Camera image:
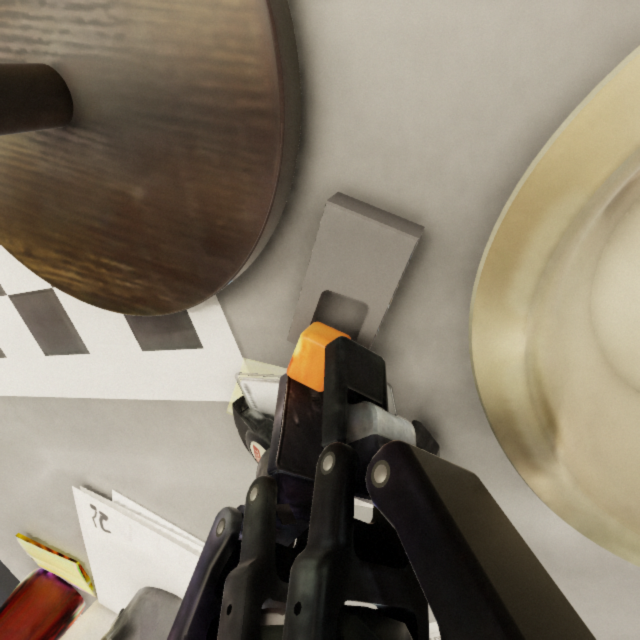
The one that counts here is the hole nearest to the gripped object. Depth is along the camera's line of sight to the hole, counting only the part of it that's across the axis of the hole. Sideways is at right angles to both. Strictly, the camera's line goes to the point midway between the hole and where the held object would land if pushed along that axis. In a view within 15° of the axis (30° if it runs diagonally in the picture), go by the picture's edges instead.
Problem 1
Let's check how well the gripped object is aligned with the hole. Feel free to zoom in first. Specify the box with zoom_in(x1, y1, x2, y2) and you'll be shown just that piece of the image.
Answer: zoom_in(250, 260, 430, 440)
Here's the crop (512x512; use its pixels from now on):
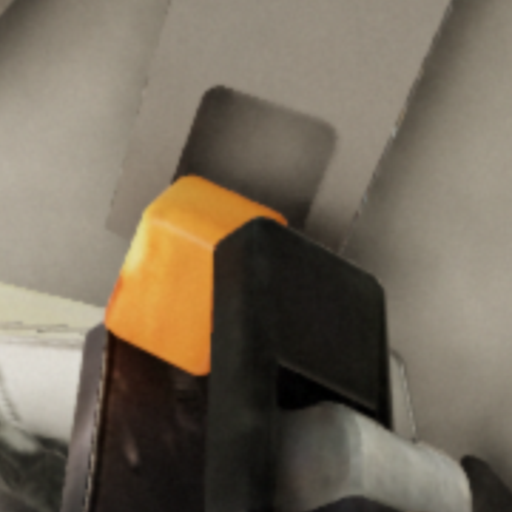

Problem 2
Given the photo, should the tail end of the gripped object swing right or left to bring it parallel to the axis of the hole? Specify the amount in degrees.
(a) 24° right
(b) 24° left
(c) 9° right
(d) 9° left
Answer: c

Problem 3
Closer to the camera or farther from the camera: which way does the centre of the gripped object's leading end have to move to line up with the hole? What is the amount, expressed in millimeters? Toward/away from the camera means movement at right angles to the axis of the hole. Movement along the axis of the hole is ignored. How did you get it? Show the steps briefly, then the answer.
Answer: Leading end at (215, 252), hole at (246, 176)
Gap along the axis ≈ 2.5 mm
Pushed straight in, it lands at (221, 242)
Its miss has a component of 68.7 px farther from the camera
Scale that way ≈ 6.16 px/mm
Offset = 68.7 / 6.16 = 11.2 mm
Final answer: 11.2 mm closer

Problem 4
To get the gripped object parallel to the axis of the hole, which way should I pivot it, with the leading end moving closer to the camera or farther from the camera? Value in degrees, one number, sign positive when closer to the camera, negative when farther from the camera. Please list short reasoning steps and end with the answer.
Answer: If it were straight, the gripped object would be seen about 40° from end-on
It's seen about 37° from end-on
Its tail end leans 40 - 37 = 3° closer to the camera, so its leading end points farther from the camera
Final answer: +3
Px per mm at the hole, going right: 8.0
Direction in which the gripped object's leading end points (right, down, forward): [0.45, -0.35, 0.82]
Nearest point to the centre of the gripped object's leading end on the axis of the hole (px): (239, 186)
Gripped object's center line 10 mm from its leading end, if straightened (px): (187, 296)
